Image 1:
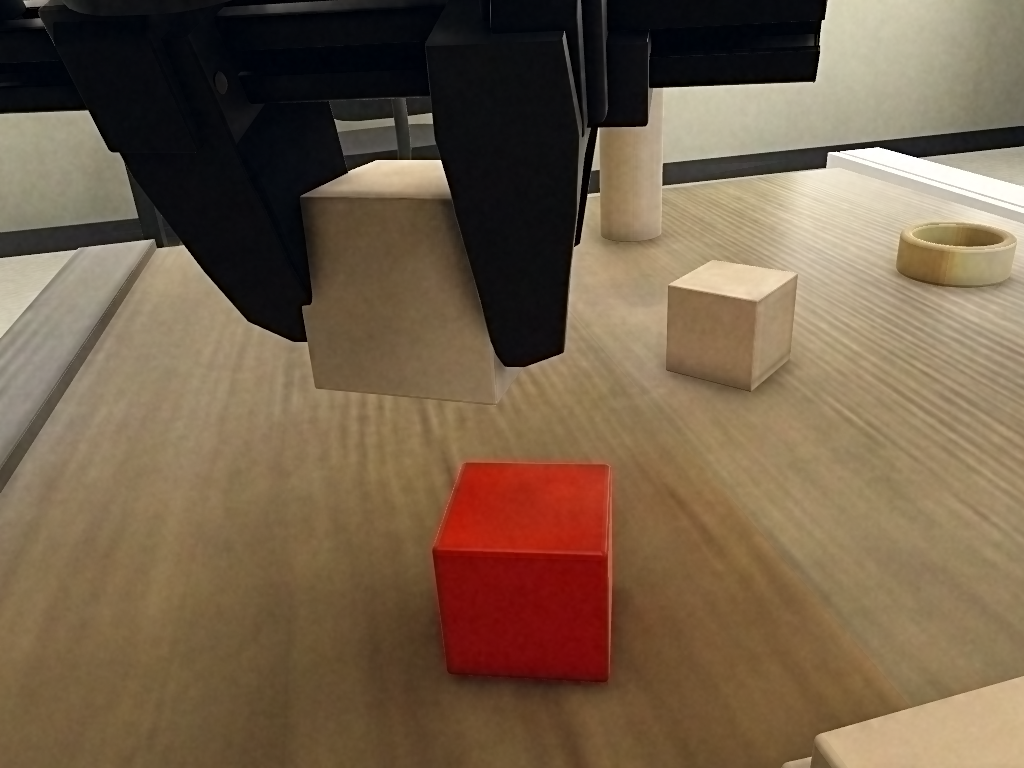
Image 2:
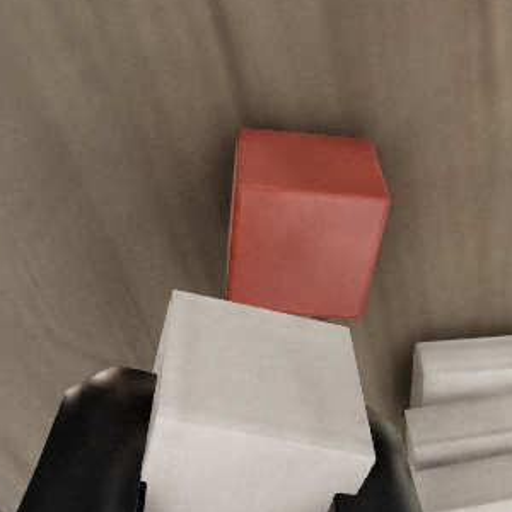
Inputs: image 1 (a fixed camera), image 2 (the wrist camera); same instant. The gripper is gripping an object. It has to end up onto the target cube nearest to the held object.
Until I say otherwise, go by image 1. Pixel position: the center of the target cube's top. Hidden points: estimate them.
(527, 502)
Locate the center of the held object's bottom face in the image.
(439, 359)
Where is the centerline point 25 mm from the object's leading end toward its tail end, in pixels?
(424, 201)
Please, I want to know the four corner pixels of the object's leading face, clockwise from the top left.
(313, 389), (395, 323), (550, 333), (496, 407)
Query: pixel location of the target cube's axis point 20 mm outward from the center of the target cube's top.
(521, 401)
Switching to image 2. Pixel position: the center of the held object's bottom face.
(239, 375)
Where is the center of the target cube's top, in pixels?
(303, 258)
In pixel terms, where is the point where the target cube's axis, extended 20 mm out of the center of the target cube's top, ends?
(310, 319)
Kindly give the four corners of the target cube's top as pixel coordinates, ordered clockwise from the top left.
(235, 184), (393, 198), (361, 321), (224, 311)
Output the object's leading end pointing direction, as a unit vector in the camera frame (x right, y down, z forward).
[-0.01, -0.64, 0.77]
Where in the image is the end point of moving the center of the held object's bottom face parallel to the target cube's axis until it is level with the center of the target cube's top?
(241, 276)
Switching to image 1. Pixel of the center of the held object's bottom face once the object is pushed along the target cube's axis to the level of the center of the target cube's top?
(456, 518)
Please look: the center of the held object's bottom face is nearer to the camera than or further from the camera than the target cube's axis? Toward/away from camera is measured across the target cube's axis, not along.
Nearer
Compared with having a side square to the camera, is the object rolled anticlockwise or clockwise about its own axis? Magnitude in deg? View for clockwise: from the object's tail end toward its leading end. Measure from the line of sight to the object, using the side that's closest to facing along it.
Clockwise, 24°
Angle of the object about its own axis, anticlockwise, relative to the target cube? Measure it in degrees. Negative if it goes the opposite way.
-10
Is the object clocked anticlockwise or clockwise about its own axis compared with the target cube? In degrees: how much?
Clockwise, 10°
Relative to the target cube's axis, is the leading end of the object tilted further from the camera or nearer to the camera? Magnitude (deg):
Nearer, 1°
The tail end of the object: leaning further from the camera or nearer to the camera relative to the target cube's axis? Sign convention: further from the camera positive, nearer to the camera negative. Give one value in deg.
1
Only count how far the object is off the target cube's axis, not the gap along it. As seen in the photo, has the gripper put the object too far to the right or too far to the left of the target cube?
It has put it too far to the left.
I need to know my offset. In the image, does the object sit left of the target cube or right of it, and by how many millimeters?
Left of it, 13 mm
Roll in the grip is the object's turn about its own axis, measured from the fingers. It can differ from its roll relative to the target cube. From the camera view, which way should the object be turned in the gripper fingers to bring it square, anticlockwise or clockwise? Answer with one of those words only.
anticlockwise
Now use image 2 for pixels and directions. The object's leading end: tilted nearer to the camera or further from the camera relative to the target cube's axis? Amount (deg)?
Further, 1°
